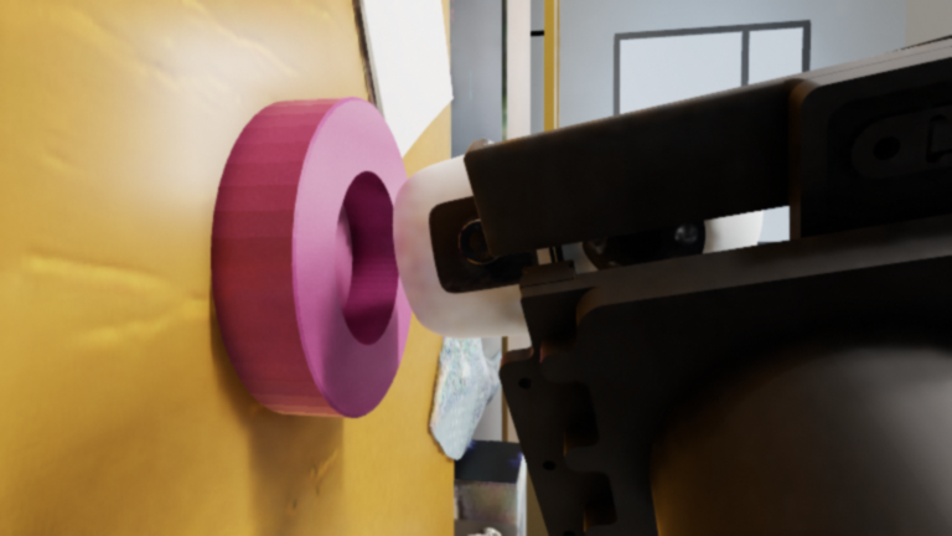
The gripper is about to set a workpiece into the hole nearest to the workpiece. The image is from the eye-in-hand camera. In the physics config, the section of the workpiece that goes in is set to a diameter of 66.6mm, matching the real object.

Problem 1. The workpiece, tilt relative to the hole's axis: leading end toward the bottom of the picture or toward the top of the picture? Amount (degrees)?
Down, 10°

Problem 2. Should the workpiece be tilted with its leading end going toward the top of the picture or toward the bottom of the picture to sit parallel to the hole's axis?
Up

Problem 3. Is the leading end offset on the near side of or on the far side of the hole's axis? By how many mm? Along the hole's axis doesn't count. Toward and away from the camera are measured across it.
Near side, 6 mm

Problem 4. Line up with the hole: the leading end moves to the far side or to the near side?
Far side

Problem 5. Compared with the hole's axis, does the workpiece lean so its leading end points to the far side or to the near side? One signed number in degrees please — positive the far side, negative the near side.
1
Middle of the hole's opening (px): (372, 258)
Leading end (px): (418, 257)
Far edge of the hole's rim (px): (399, 258)
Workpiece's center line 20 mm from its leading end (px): (469, 248)
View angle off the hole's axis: 69°

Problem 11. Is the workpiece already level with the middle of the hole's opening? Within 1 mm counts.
No
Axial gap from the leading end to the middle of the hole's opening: 20 mm
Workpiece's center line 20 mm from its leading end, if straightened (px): (470, 257)
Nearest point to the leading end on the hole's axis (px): (422, 258)
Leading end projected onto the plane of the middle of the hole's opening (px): (366, 257)
